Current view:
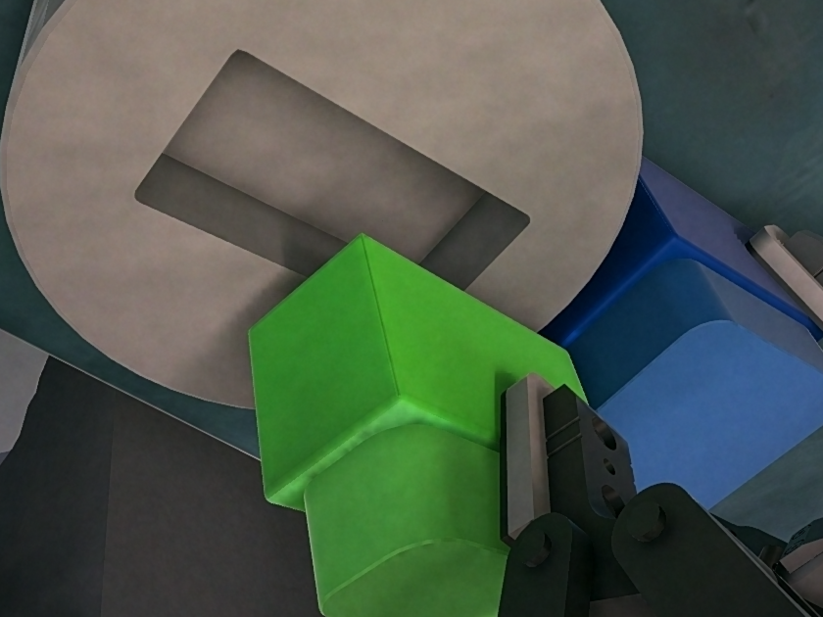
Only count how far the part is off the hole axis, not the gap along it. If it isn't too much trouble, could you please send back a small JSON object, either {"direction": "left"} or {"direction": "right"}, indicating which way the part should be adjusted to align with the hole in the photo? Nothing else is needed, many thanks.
{"direction": "left"}
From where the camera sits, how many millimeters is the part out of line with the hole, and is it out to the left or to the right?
8 mm, to the right
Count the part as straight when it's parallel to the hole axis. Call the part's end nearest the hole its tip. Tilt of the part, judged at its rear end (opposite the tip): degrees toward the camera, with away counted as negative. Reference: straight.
-6°
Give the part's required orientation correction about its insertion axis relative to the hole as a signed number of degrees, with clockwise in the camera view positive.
-6°
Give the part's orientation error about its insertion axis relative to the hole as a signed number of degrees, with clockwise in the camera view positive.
6°
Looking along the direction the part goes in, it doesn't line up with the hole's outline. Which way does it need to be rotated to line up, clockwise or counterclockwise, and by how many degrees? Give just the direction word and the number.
counterclockwise 6
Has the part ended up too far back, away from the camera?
Yes
